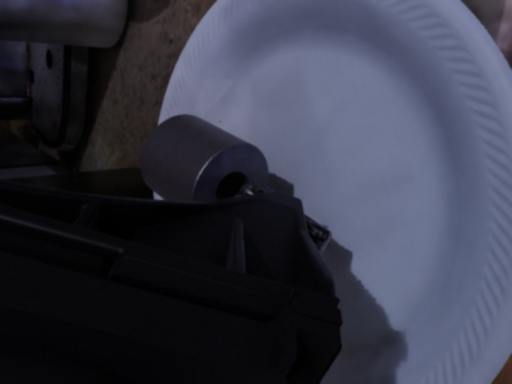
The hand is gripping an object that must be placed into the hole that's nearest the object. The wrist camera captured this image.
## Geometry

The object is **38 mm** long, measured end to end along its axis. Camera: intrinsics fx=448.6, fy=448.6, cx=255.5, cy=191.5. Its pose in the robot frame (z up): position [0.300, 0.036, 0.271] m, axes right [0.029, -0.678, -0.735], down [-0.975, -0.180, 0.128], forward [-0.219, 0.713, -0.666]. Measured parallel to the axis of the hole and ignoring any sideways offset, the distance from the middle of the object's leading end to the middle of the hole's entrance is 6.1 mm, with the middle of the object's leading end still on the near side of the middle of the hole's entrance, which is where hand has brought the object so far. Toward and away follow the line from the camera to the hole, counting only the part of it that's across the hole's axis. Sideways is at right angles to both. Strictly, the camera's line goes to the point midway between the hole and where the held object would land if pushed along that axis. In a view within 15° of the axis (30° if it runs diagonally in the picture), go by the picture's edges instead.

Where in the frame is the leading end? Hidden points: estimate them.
x=241, y=196
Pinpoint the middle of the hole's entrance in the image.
x=232, y=190
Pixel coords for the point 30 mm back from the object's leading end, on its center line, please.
x=304, y=237
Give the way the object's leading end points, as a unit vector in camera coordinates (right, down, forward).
[-0.80, -0.51, 0.30]
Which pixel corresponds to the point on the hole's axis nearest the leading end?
x=242, y=196
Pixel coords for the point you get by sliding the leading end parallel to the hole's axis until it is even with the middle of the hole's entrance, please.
x=232, y=190
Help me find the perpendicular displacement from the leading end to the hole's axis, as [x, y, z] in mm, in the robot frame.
[0.2, 0.0, -0.2]
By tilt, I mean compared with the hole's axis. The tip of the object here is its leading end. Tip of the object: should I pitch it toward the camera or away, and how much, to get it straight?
Away, 23°
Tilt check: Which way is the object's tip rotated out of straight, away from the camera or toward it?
The tip is rotated 23° toward the camera.
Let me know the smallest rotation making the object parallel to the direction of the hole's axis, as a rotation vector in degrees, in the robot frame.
[-19, 4, 12]
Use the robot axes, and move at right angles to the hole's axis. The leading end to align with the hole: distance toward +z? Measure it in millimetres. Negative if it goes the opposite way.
-0.2
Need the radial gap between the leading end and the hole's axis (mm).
0.2 mm
